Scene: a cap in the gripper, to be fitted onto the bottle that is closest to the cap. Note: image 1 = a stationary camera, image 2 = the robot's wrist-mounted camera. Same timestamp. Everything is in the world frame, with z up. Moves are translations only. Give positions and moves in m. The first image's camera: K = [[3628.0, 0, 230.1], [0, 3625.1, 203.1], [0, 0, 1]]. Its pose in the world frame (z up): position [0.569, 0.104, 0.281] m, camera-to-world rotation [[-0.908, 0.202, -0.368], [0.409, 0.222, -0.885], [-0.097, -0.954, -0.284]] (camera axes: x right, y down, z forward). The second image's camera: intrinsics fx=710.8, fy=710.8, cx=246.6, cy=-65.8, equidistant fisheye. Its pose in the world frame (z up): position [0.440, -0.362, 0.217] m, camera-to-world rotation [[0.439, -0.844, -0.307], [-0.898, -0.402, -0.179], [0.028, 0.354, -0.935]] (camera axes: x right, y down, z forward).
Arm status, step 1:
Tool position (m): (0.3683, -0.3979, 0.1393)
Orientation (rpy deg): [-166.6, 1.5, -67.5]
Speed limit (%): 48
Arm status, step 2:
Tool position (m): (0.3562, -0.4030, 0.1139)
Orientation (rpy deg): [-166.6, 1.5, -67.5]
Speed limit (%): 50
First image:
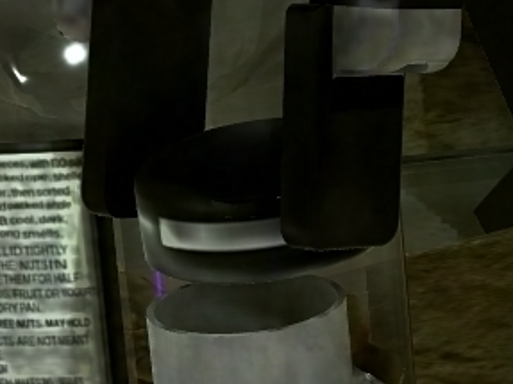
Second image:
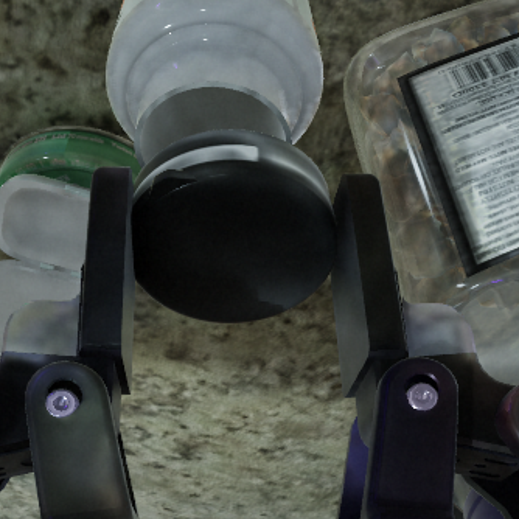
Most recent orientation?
[-166.6, 1.5, -67.5]

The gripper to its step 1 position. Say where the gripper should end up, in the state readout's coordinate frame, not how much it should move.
(0.3683, -0.3979, 0.1393)

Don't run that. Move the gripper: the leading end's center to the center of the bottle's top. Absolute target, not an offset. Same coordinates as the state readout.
(0.3646, -0.3953, 0.1070)
